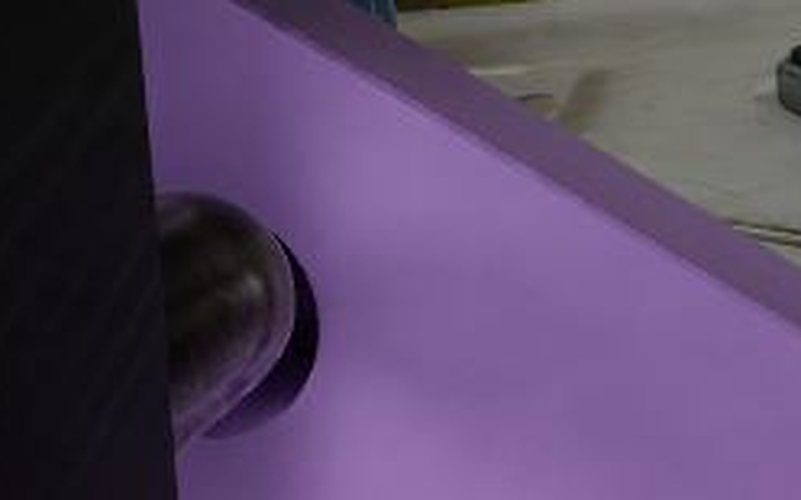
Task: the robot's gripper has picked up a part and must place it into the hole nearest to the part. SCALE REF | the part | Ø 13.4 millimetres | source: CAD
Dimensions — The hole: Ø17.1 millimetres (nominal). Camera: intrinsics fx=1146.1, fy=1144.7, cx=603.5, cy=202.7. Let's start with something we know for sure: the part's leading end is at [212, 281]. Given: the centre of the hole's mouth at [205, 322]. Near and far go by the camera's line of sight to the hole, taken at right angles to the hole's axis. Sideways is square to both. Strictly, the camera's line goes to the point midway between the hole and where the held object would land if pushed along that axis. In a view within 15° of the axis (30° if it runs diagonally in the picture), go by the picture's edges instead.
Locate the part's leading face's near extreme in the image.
[294, 247]
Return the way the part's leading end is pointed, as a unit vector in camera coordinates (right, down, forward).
[0.14, -0.23, 0.96]
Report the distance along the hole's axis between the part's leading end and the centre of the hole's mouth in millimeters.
9.3 mm
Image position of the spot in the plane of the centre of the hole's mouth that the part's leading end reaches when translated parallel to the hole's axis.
[274, 258]
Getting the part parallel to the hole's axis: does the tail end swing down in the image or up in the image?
up
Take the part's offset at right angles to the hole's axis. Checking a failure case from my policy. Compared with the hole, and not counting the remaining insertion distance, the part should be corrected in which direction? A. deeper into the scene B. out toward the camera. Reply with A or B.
A
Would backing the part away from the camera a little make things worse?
No
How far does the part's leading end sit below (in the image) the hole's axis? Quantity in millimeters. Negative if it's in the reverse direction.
-2.4
